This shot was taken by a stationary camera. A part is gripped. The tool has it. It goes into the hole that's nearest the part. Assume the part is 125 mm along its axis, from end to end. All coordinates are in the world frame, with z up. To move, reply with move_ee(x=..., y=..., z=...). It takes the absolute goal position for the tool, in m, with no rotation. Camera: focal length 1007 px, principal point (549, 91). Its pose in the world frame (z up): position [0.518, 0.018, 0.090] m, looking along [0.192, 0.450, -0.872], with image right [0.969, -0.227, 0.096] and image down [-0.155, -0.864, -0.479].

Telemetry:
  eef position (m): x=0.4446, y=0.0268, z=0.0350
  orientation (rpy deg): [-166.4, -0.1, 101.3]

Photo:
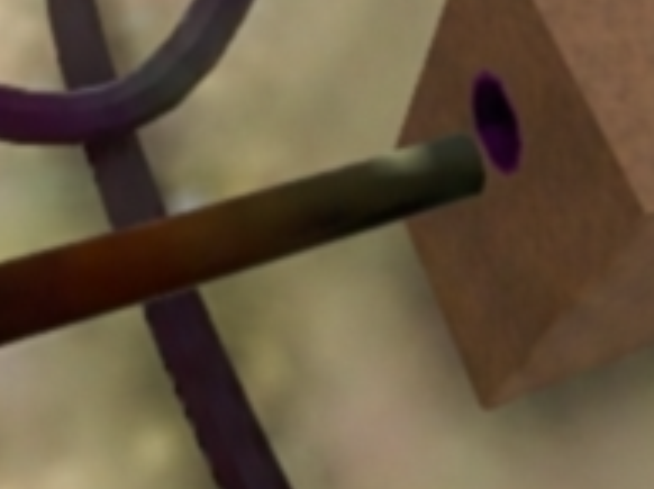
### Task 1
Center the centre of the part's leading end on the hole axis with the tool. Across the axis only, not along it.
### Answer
move_ee(x=0.4427, y=0.0314, z=0.0310)
